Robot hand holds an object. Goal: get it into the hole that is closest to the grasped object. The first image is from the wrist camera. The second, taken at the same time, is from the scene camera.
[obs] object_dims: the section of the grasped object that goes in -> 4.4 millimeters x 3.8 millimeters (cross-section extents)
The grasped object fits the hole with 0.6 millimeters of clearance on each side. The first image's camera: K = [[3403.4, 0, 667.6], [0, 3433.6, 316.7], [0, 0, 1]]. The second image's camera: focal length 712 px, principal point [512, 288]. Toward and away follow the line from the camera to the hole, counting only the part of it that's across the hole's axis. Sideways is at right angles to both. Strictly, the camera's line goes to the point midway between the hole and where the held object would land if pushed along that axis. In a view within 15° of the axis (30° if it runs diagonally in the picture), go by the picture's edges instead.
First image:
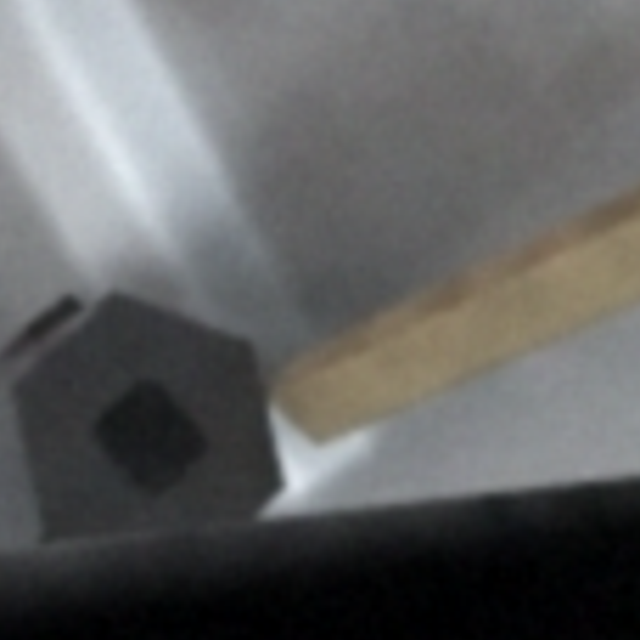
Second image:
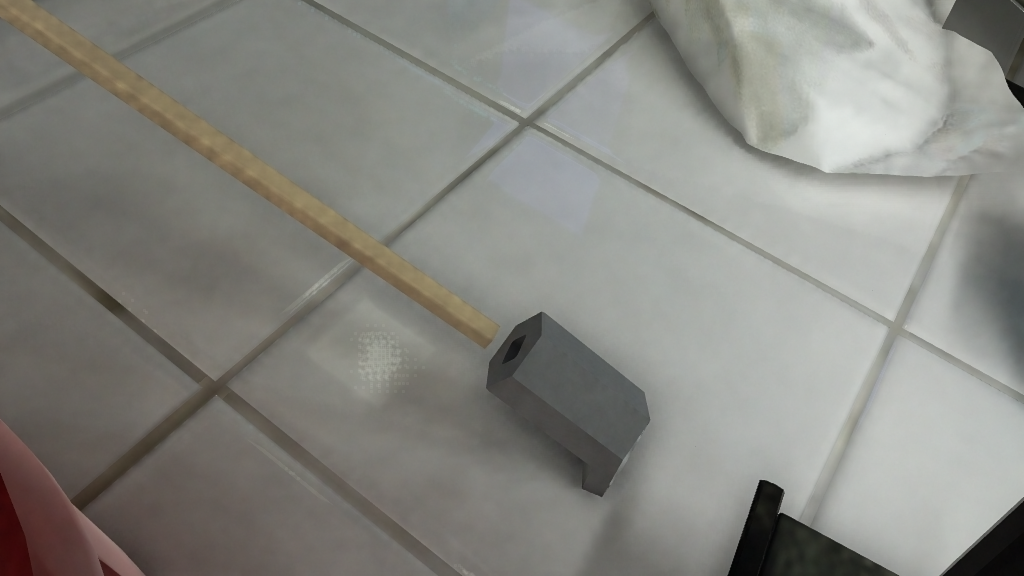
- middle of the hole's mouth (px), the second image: [514, 349]
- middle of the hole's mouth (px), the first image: [150, 437]
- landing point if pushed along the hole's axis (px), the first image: [298, 406]

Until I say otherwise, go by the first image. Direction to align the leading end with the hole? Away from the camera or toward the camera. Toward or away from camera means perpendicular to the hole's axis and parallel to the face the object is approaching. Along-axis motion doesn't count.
toward
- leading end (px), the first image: [309, 401]
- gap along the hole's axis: 1.8 mm
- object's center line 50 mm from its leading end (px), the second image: [265, 181]
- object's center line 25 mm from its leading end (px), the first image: [547, 288]

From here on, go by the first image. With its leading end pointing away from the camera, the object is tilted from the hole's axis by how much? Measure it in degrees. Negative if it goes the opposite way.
-9

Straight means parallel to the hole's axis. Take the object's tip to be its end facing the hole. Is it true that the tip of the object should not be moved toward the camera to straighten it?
Yes
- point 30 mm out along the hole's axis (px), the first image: [349, 338]
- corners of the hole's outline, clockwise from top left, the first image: [86, 428], [148, 371], [214, 446], [152, 504]
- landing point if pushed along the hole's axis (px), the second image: [499, 342]
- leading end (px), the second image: [492, 337]

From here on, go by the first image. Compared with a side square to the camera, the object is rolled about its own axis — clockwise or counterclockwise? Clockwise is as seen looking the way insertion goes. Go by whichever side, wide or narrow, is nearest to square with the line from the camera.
counterclockwise
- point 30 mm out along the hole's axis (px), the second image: [378, 244]

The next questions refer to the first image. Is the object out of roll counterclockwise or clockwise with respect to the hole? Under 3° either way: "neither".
counterclockwise
